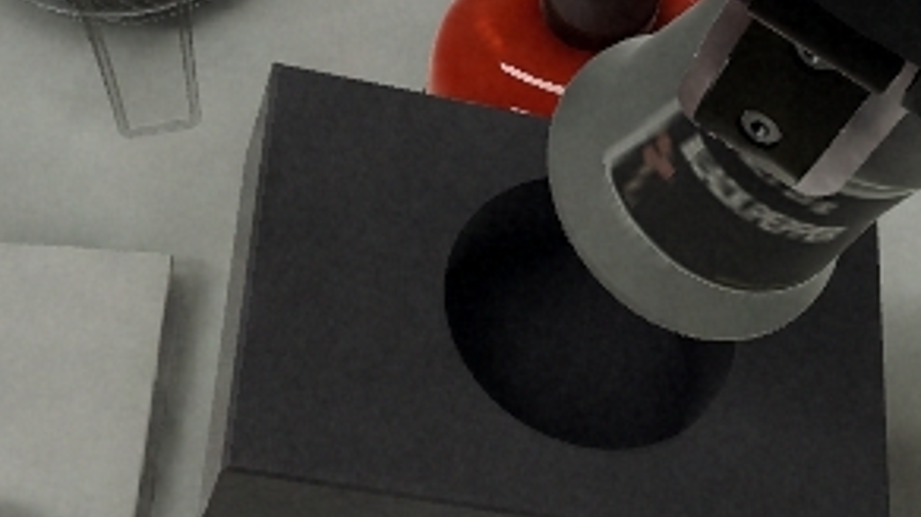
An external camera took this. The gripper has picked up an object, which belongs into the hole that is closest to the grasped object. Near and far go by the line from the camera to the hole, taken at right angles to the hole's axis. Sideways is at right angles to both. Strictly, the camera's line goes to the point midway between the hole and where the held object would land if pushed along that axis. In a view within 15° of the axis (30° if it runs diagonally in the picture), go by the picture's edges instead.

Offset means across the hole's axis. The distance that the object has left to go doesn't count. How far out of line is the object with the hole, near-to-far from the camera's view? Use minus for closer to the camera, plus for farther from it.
+2.9 mm
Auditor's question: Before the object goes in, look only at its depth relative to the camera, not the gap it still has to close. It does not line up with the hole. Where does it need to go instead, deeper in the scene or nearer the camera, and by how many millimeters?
Nearer the camera, 2.9 mm
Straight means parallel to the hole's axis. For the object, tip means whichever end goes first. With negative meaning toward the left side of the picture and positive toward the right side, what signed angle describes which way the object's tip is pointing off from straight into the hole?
-9.7°
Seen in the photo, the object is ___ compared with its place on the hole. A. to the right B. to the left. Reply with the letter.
A
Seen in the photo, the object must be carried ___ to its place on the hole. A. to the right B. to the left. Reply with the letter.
B
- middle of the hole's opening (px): [592, 308]
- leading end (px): [692, 189]
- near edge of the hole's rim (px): [516, 419]
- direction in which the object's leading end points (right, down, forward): [-0.42, 0.34, 0.84]
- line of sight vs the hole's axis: 32.7°
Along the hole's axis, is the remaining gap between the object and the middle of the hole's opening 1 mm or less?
no
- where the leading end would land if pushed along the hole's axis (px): [613, 303]
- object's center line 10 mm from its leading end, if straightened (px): [719, 151]
